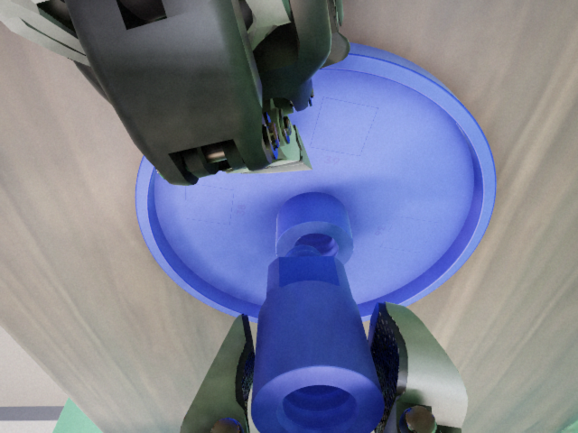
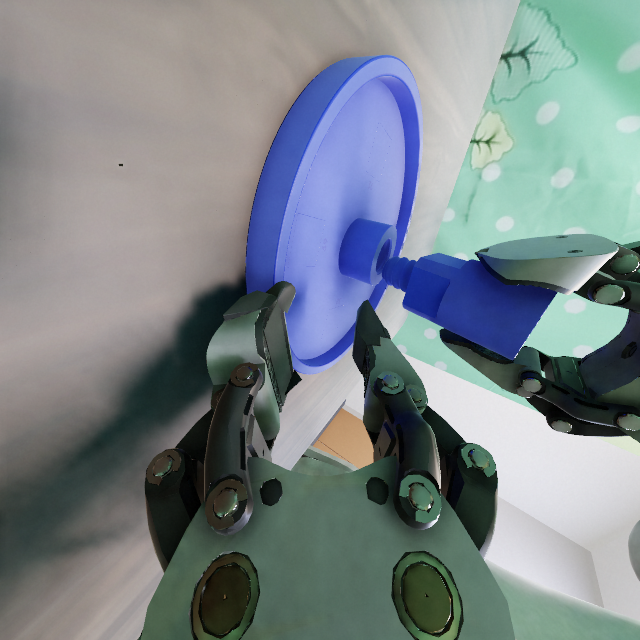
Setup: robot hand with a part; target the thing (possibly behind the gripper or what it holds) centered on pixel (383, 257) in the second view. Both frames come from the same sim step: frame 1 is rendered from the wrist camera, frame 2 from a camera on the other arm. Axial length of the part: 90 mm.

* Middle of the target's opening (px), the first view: [314, 249]
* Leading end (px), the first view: [302, 257]
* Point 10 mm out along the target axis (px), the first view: [315, 263]
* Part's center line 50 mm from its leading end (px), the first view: [308, 323]
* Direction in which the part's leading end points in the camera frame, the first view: [-0.02, -0.45, 0.89]
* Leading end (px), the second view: [388, 268]
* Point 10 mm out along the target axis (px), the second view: [397, 260]
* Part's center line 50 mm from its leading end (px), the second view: [457, 294]
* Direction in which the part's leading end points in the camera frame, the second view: [-0.67, -0.44, 0.60]
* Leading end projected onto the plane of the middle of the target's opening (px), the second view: [381, 266]
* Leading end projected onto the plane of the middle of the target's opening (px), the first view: [302, 250]
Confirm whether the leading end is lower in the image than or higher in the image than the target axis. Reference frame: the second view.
Lower
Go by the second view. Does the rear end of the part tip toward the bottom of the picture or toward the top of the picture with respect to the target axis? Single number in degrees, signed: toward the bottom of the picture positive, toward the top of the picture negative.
3
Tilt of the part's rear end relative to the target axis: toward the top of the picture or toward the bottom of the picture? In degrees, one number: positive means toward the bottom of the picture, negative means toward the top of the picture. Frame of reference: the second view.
3
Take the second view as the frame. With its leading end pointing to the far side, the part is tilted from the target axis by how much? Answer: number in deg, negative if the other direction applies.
14
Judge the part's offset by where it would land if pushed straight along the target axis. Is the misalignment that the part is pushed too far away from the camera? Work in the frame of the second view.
Yes
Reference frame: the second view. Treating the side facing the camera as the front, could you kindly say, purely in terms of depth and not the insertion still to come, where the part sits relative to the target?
Behind it
